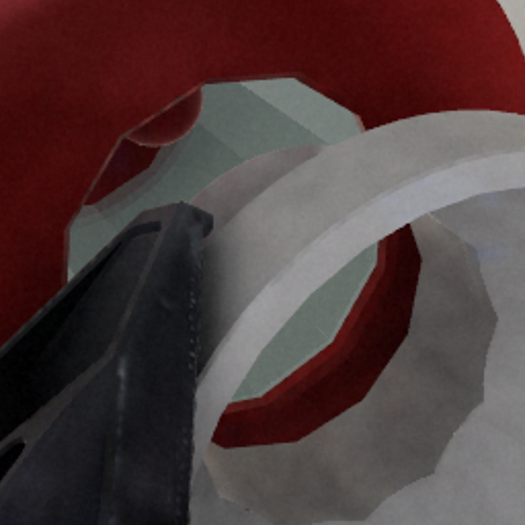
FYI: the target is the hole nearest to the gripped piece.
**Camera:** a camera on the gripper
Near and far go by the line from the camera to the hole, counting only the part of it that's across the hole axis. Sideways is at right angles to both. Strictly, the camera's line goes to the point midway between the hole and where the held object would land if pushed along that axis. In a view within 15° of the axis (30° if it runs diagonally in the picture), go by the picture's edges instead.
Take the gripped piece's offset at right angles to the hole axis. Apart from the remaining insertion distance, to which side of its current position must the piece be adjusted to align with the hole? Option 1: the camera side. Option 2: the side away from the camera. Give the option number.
1
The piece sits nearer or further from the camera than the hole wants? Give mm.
Further, 3.7 mm.
